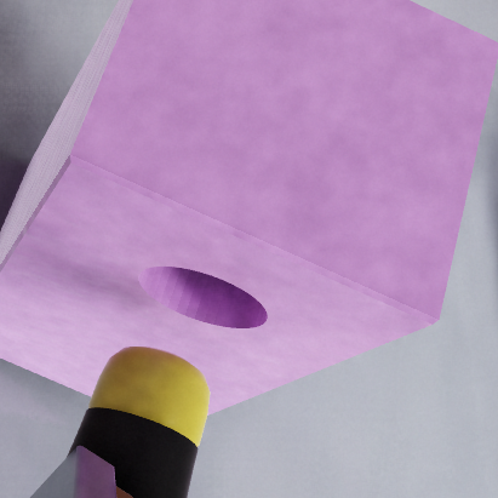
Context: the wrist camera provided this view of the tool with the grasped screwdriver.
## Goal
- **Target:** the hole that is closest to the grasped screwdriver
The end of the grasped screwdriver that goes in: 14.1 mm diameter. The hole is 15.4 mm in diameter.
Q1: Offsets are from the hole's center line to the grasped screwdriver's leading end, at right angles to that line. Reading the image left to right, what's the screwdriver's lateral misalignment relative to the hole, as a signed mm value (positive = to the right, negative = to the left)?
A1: -2 mm
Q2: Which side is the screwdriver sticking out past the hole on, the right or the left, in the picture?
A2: left
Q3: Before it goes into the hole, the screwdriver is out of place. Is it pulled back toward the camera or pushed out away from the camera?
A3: Pushed out
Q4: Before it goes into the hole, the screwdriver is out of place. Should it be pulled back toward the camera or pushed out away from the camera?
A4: Pulled back
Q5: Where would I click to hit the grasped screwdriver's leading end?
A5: [165, 357]
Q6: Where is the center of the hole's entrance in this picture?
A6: [202, 298]
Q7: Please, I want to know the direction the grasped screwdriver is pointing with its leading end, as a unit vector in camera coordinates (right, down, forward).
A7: [0.33, -0.85, 0.41]
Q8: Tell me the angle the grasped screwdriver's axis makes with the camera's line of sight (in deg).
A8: 73
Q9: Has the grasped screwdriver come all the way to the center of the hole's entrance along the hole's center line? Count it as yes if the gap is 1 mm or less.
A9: No
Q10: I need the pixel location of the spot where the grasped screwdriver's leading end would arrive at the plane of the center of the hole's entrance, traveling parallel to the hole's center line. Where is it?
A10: [180, 313]
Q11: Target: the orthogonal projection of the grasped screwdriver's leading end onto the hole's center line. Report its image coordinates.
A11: [186, 344]
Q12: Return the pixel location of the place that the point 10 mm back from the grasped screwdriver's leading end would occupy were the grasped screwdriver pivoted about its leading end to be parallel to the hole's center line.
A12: [138, 436]
